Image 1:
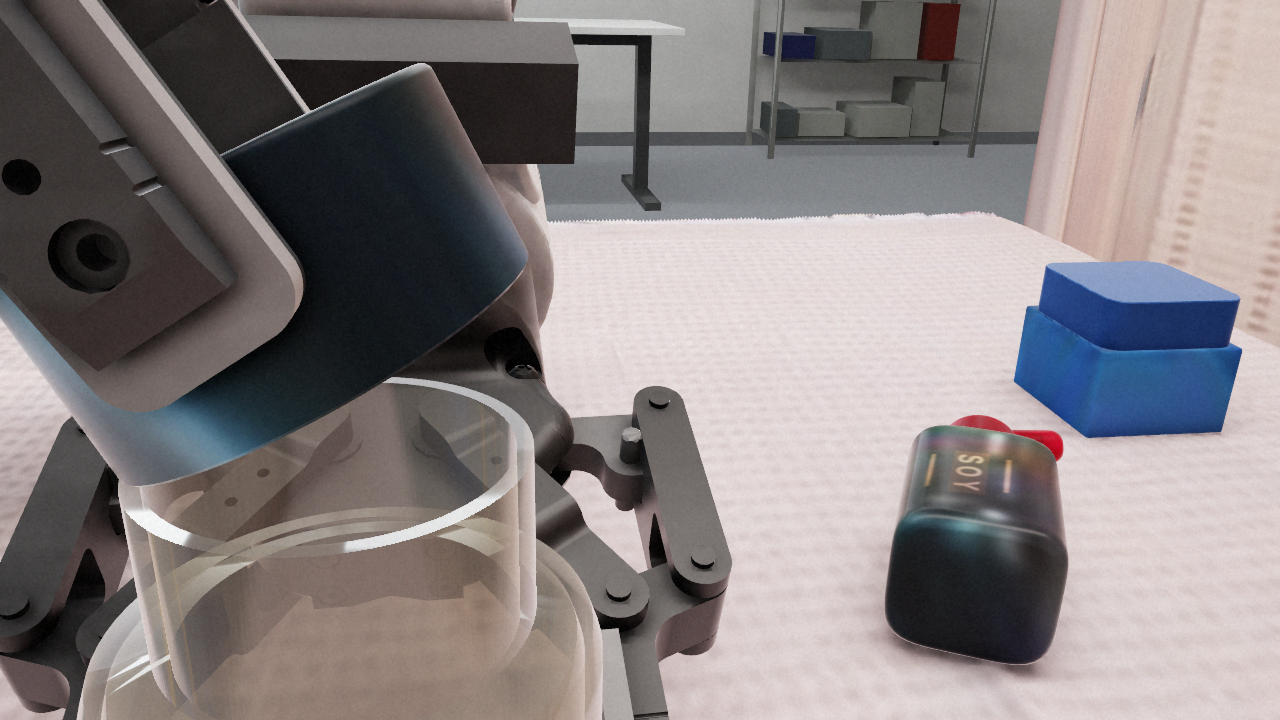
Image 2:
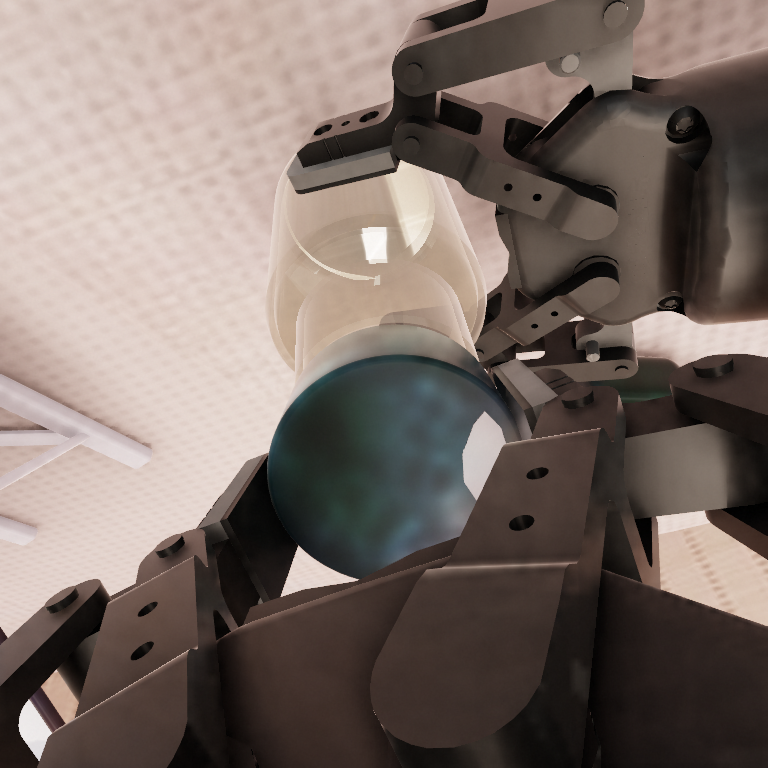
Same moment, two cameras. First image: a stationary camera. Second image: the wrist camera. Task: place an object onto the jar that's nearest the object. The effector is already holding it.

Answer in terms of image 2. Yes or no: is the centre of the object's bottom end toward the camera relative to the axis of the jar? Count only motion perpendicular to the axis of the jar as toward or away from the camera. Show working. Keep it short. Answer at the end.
Image 2: leading end at (393, 428), jar at (388, 388)
Image 1: leading end at (332, 354), jar at (337, 450)
Let g be the gap along the axis, d the offset away from image 2's camera, and s the offset to the right in image 2
s ≈ -0.2 mm
In image 2 it looks 11.3 mm out along the axis: 0.73 g + 0.68 d = 11.3
In image 1 it looks 13.0 mm out along the axis: 0.9 g - 0.16 d + 0.4 s = 13.0
Solving: g = 14.7 mm, d = 0.9 mm
Answer: no

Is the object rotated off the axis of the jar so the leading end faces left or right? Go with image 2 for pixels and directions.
right

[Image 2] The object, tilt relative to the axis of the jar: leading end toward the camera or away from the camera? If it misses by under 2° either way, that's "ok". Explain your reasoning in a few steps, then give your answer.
If it were straight, the object would be seen about 52° from end-on
It's seen about 25° from end-on
Its tail end leans 52 - 25 = 27° toward the camera, so its leading end points away from the camera
Answer: away
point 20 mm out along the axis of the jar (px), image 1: (323, 316)
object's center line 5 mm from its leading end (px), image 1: (313, 322)
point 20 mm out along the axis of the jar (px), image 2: (396, 442)
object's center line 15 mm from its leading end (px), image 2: (395, 454)
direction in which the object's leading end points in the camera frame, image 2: [-0.01, -0.35, 0.94]
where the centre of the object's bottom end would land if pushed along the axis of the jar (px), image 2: (388, 390)
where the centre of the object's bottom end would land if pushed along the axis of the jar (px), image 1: (341, 451)
